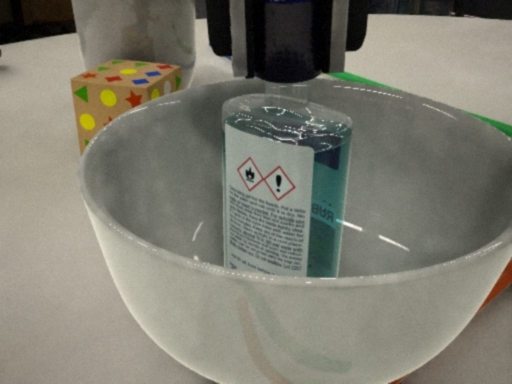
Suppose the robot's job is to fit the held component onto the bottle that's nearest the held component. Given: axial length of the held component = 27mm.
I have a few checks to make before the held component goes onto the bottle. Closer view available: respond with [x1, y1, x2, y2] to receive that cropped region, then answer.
[200, 0, 400, 200]
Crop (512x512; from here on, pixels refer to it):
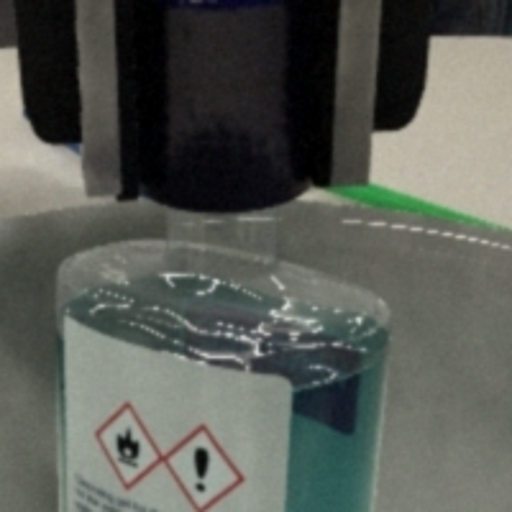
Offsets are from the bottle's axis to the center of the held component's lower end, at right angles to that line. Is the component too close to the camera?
Yes.
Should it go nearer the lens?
No
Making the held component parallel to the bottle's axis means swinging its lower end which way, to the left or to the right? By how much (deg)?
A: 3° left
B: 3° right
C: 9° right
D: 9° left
A
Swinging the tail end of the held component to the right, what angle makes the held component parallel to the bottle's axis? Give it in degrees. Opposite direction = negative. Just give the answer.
3
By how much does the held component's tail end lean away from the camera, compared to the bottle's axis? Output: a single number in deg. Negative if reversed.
-6
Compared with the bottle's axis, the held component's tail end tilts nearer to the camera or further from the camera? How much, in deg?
nearer, 6°
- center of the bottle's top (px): (219, 259)
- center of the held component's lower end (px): (225, 177)
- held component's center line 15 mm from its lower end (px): (223, 64)
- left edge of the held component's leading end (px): (134, 179)
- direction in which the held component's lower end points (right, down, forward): [0.05, 0.82, 0.57]
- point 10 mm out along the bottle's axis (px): (222, 187)
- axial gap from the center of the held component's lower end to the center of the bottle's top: 11.9 mm
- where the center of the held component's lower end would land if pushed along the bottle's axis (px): (221, 264)
